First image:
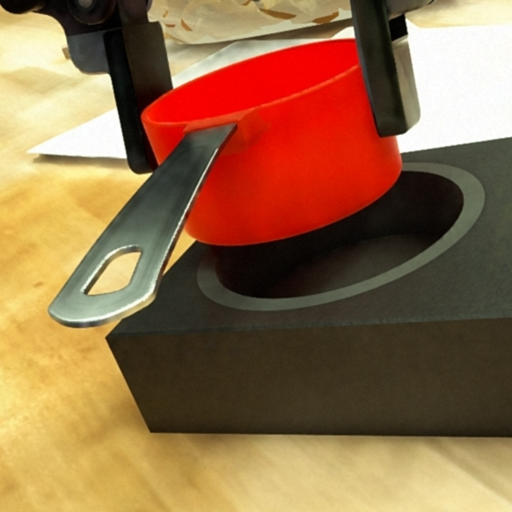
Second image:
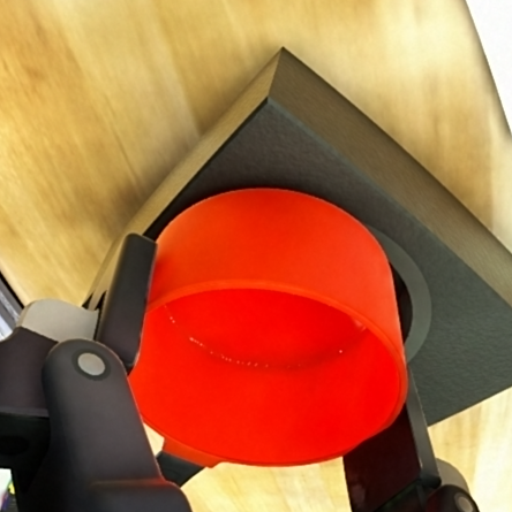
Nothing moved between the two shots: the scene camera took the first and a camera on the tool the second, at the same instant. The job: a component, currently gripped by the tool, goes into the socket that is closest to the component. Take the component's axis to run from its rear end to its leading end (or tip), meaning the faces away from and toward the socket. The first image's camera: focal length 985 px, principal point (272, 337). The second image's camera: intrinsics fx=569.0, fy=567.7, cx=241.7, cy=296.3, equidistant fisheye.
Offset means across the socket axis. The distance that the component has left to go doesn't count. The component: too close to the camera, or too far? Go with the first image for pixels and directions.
Too far
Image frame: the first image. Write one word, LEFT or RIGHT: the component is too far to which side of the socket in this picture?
LEFT
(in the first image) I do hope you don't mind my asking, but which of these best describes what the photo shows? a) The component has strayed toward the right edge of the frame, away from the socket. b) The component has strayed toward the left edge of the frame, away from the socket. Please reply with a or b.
b
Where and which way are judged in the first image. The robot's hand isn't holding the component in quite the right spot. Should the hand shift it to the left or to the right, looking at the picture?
It should shift it to the right.
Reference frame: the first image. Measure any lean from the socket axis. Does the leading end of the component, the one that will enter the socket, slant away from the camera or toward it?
toward
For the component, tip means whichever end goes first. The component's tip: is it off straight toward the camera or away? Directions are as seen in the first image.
Toward, by 3°.
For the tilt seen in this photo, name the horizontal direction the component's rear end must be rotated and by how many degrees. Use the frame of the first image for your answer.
Left, 2°
